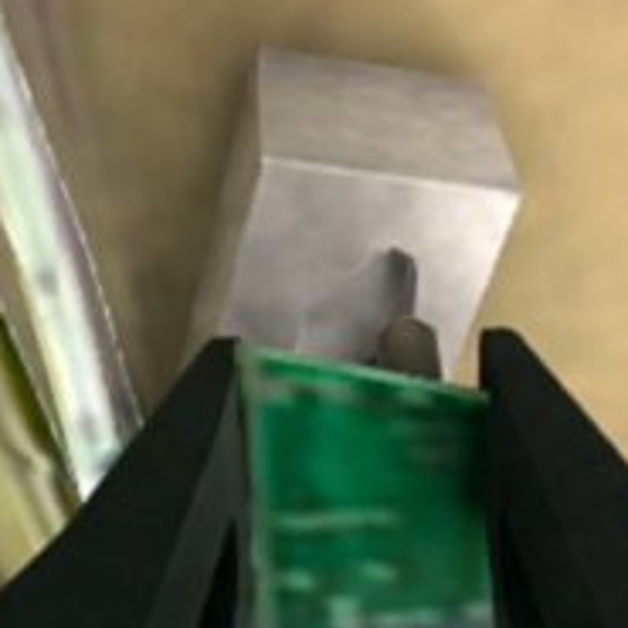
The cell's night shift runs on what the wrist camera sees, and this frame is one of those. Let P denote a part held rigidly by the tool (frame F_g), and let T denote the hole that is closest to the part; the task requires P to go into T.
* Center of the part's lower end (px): [362, 421]
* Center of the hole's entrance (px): [347, 355]
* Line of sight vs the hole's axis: 45.9°
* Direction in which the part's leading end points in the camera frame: [-0.08, -0.50, 0.86]
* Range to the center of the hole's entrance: 13.5 cm
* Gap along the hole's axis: 13.8 mm
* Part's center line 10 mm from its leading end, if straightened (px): [373, 508]
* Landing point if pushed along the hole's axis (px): [349, 320]

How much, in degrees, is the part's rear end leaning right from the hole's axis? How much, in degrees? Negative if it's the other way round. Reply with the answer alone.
-0.5

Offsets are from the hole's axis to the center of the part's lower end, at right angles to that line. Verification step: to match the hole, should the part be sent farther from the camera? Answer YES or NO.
YES

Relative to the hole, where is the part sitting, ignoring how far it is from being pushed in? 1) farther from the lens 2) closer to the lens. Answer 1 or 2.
2
